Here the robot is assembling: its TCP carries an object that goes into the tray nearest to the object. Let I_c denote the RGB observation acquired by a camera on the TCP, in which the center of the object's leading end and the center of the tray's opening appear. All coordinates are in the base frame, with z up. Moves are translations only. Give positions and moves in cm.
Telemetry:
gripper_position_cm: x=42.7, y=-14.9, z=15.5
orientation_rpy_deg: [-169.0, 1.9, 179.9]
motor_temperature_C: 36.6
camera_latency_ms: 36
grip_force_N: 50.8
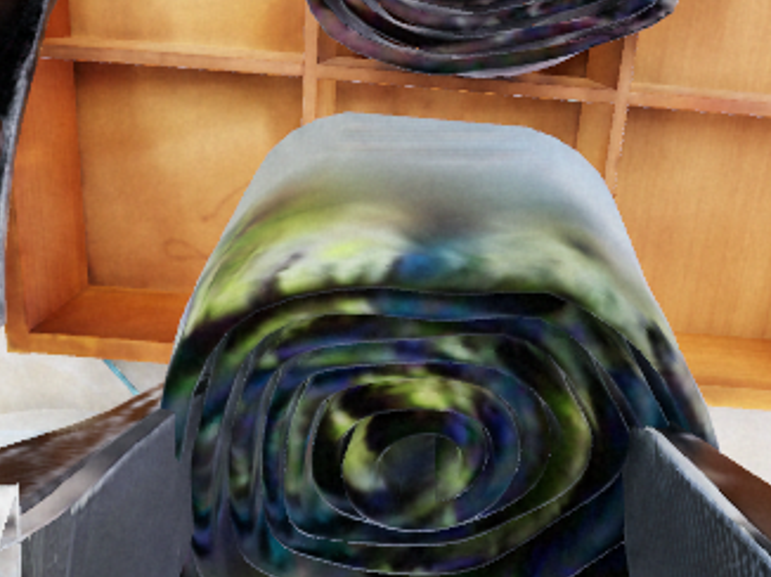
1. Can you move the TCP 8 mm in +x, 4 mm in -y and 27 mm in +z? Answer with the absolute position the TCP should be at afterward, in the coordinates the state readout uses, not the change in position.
x=43.5, y=-15.3, z=18.2
